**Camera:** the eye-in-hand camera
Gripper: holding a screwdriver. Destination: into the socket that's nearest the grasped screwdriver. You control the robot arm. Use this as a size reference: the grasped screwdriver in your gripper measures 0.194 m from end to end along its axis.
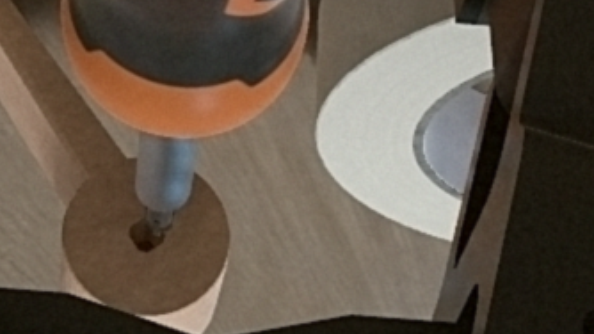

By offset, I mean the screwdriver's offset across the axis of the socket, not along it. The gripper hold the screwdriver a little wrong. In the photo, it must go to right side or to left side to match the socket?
Left side

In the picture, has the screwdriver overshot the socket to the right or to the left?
It has overshot to the right.

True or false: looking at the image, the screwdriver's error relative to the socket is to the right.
True

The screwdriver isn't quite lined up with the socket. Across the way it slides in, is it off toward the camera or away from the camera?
toward

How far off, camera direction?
1.6 mm too close to the camera.
